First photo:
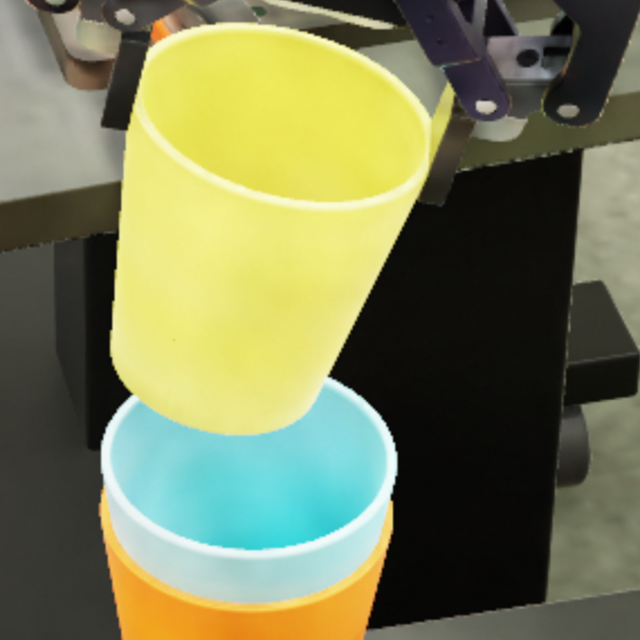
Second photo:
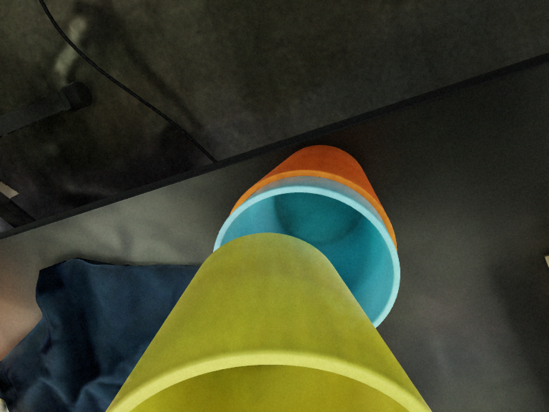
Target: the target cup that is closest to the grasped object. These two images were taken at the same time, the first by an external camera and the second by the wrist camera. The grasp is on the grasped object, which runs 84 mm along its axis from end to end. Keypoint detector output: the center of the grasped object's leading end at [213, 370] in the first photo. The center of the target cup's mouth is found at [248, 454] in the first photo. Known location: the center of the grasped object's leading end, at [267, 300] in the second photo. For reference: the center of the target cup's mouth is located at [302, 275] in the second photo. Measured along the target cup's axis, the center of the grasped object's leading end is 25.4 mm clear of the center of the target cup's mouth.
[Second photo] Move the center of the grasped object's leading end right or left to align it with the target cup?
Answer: right
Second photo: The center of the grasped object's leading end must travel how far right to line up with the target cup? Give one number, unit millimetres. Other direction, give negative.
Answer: 11
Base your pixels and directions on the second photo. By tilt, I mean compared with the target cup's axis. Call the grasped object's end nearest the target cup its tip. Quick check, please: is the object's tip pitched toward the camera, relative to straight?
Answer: No
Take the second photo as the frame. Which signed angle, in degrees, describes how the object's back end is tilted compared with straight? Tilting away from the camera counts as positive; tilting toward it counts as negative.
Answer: -5.9°
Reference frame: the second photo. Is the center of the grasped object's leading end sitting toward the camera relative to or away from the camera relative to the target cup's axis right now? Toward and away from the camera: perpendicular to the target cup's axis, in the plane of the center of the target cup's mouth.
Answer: toward
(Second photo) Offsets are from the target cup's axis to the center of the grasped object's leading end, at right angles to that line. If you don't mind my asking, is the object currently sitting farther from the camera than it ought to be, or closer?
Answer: closer
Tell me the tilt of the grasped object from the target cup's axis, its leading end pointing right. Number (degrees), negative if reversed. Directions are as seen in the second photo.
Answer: -9.6
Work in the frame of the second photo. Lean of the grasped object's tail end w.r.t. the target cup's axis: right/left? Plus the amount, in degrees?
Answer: right, 9.6°
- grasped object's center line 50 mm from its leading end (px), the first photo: [254, 219]
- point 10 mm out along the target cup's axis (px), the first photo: [249, 426]
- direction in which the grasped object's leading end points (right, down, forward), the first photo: [-0.21, 0.79, 0.57]
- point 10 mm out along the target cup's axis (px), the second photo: [300, 288]
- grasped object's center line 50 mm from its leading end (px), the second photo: [267, 397]
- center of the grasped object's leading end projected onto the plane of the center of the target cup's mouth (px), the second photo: [278, 266]
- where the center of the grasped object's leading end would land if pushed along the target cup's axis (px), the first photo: [211, 443]
